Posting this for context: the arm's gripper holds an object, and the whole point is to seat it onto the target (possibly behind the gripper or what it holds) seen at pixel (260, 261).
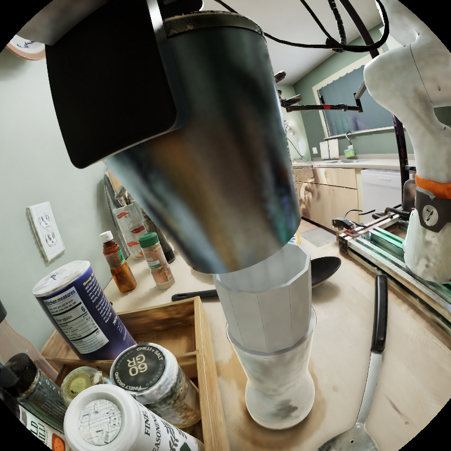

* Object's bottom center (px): (239, 227)
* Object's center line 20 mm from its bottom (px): (217, 180)
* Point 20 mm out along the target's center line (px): (251, 216)
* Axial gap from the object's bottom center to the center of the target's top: 17.1 mm
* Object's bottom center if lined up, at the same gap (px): (253, 223)
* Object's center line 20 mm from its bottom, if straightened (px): (227, 175)

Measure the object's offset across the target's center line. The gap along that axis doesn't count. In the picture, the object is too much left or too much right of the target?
Too much left

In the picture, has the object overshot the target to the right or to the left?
It has overshot to the left.

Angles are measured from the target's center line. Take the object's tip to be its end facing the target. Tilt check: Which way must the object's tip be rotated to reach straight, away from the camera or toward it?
The tip must be rotated 11° toward the camera.

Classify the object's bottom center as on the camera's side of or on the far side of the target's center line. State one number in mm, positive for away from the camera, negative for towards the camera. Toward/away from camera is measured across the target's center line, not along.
-1.5
